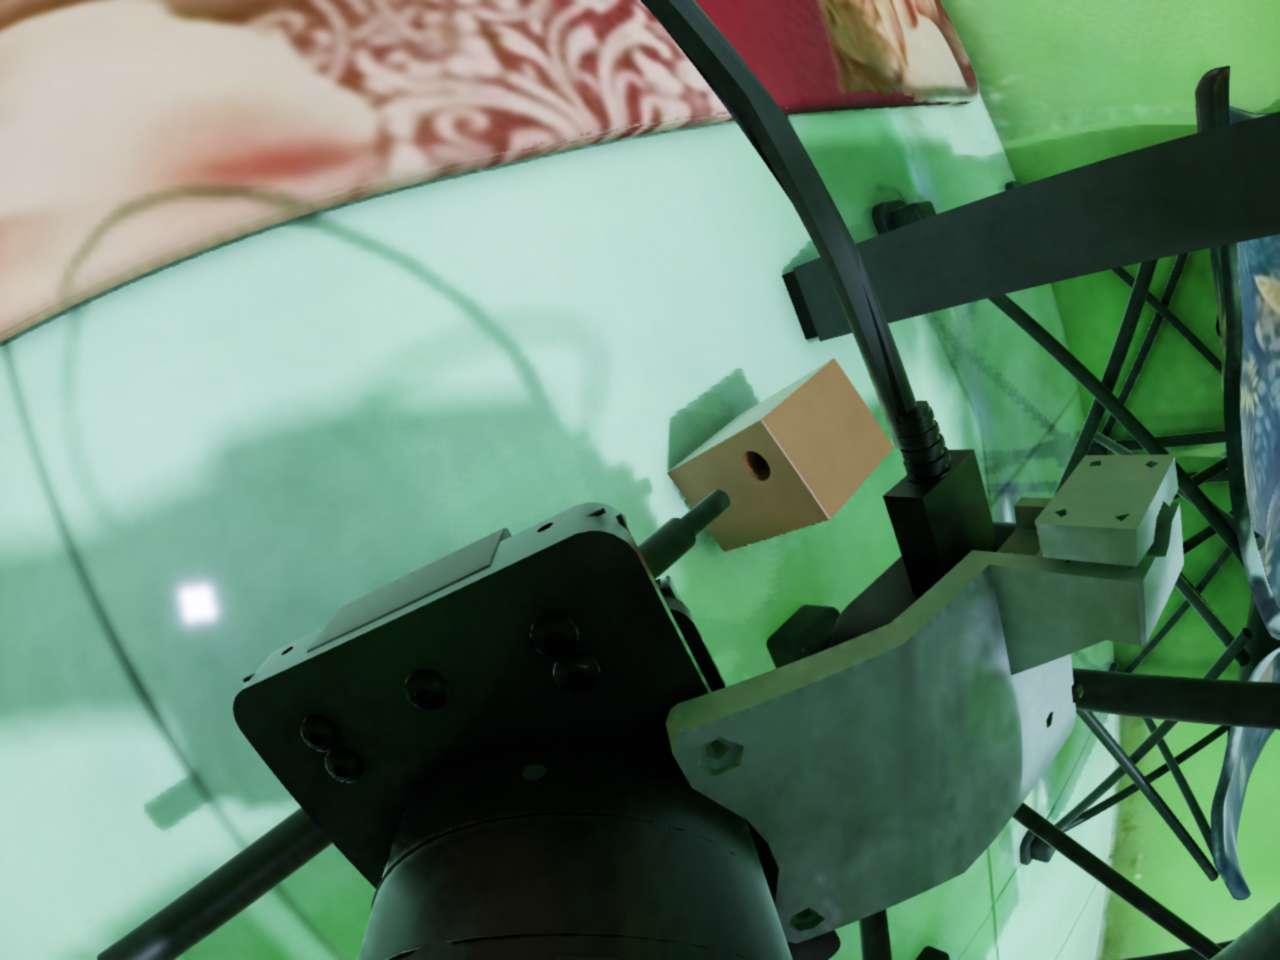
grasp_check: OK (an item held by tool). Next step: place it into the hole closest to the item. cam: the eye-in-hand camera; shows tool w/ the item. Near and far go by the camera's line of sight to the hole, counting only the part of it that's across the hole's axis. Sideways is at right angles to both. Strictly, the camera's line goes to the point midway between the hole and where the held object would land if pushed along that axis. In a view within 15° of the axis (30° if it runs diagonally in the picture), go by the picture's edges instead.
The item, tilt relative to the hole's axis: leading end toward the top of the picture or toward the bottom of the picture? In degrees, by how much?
down, 1.0 degrees
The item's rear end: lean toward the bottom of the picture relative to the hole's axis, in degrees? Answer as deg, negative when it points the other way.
-1.0
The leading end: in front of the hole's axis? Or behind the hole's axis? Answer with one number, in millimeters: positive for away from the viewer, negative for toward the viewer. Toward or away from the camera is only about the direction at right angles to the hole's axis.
-2.0
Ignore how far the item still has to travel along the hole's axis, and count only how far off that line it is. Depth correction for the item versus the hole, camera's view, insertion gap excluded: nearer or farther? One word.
farther
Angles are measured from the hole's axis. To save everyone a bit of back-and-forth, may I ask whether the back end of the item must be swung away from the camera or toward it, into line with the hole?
Away
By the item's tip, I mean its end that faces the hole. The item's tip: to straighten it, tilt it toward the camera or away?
Toward, by 6.4°.
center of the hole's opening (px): [756, 466]
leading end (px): [722, 498]
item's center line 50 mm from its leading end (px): [626, 578]
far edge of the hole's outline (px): [748, 473]
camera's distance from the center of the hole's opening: 24.2 cm
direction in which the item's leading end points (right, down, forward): [0.66, -0.48, 0.58]
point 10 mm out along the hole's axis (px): [739, 480]
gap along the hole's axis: 22.1 mm
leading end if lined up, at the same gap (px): [719, 499]
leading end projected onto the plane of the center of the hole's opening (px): [759, 464]
